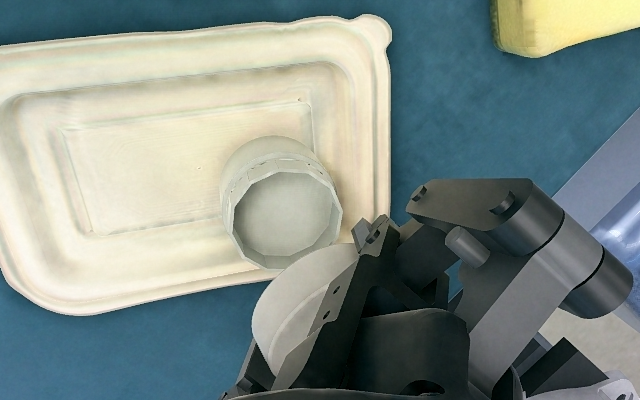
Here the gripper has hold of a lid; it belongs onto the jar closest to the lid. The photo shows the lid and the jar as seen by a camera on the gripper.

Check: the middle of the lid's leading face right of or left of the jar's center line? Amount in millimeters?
Right, 0.8 mm
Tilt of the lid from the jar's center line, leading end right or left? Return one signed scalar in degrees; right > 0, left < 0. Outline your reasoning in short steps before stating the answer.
Leading end at (318, 299)
10 mm back along its center line: (331, 318)
If it were straight, that would be at (324, 315)
The difference has a component of 5.5 px right
At about 2.83 px/mm, that's 5.5 / 2.83 = 1.9 mm
Its tail end leans asin(1.9 / 10) = 11° that way, so its leading end points left
Answer: -11
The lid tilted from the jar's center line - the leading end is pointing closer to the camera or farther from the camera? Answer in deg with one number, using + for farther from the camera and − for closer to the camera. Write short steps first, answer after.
If it were straight, the lid would be seen about 37° from end-on
It's seen about 56° from end-on
Its tail end leans 56 - 37 = 19° farther from the camera, so its leading end points closer to the camera
Answer: -19
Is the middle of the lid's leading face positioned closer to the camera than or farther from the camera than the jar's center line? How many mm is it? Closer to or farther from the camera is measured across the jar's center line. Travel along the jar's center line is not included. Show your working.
Leading end at (318, 299), jar at (287, 222)
Gap along the axis ≈ 29.5 mm
Pushed straight on, it lands at (303, 260)
Its miss has a component of 40.6 px farther from the camera
Scale that way ≈ 2.08 px/mm
Offset = 40.6 / 2.08 = 19.5 mm
Answer: Farther, 19.5 mm
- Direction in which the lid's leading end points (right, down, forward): [-0.48, -0.55, 0.69]
